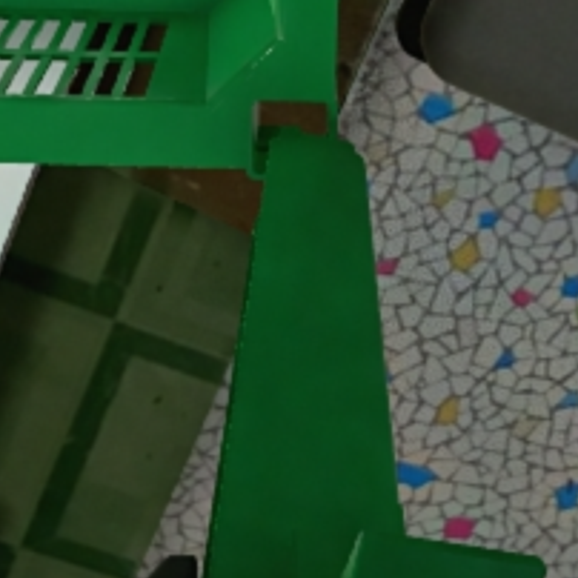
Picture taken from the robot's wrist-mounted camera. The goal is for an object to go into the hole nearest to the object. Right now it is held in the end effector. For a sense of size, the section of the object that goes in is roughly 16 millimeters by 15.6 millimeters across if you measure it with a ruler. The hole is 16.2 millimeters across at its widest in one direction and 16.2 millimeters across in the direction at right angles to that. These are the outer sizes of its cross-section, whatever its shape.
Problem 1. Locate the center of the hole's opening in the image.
(291, 138)
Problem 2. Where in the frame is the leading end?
(311, 170)
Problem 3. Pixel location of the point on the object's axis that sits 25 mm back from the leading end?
(309, 217)
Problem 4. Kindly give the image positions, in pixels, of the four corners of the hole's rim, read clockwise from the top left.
(252, 100), (331, 102), (329, 175), (252, 174)
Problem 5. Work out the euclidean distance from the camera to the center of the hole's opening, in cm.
23.1 cm
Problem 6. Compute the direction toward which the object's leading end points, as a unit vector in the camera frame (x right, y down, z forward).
[-0.03, -0.36, 0.93]
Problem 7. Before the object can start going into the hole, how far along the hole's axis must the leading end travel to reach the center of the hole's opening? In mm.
4.8 mm
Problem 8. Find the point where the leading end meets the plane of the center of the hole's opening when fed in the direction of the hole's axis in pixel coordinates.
(311, 162)
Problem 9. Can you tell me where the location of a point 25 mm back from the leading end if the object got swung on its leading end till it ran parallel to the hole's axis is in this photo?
(310, 218)
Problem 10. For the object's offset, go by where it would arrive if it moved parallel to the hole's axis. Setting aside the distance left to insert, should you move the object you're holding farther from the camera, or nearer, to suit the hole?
Nearer
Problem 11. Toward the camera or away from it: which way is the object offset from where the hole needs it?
Away
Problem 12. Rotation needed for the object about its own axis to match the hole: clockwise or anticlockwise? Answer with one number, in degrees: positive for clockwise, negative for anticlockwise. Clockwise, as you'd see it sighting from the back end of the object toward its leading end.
-10
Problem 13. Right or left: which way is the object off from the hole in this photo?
It's off to the right.
